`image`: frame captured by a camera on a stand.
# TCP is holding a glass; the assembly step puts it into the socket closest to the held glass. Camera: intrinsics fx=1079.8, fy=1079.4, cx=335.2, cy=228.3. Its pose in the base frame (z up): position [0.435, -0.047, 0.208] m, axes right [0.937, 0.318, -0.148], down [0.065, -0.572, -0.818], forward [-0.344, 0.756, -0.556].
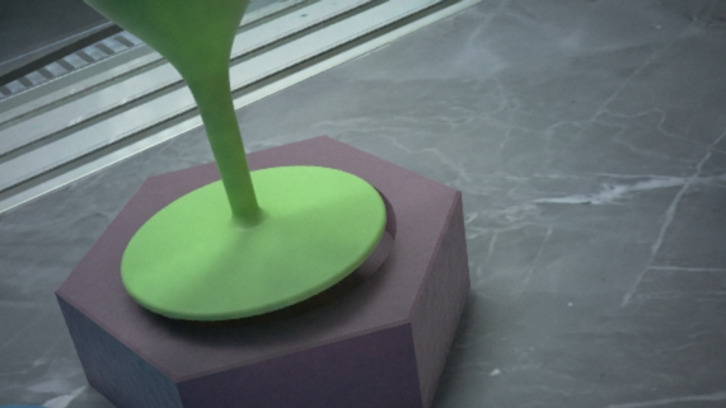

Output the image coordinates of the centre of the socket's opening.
(261, 239)
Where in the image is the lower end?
(253, 239)
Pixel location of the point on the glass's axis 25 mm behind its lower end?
(231, 160)
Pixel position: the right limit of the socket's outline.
(393, 208)
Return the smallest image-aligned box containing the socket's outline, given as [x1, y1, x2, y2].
[127, 167, 396, 326]
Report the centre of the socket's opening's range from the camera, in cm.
31.1 cm
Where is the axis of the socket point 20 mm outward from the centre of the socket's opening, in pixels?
(247, 180)
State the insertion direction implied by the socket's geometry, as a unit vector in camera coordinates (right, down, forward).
[0.15, 0.82, 0.56]
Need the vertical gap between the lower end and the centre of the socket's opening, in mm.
5.9 mm
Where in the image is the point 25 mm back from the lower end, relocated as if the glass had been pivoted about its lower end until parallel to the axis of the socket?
(235, 162)
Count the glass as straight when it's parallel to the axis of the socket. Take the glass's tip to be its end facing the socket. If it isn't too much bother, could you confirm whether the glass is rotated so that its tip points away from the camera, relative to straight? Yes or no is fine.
No
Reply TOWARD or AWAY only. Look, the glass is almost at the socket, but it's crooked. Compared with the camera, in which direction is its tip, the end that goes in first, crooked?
TOWARD
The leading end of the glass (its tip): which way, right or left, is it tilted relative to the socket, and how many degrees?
Right, 3°
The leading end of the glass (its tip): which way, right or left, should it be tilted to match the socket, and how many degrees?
Left, 3°
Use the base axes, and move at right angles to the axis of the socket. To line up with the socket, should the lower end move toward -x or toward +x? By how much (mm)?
-x, 2.2 mm
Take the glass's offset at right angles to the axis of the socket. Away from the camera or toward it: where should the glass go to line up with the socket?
Away from it
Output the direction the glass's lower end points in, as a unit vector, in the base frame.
[0.07, -0.03, -1.00]
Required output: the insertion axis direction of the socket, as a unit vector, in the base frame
[0.00, 0.00, -1.00]
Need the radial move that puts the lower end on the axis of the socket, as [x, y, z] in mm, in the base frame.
[-2.2, 8.1, 0.0]
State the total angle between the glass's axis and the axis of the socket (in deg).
4 degrees
